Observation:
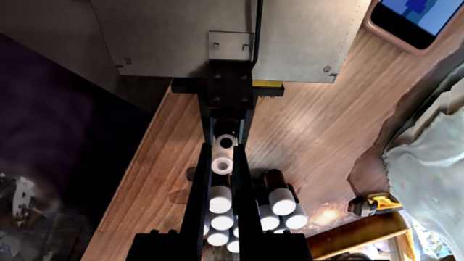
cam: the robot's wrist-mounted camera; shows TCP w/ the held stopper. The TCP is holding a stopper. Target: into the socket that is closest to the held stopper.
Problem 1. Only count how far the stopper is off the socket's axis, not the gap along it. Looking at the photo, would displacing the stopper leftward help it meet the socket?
No

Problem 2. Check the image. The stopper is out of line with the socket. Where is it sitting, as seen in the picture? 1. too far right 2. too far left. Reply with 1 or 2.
2

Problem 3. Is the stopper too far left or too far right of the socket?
left

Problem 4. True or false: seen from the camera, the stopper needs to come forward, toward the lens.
False

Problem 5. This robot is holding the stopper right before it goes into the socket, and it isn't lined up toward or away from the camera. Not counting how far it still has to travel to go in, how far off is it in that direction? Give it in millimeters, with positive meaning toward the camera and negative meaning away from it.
+2.5 mm

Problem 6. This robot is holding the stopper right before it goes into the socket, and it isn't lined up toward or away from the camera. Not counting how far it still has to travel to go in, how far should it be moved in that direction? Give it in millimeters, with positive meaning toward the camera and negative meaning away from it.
-2.5 mm
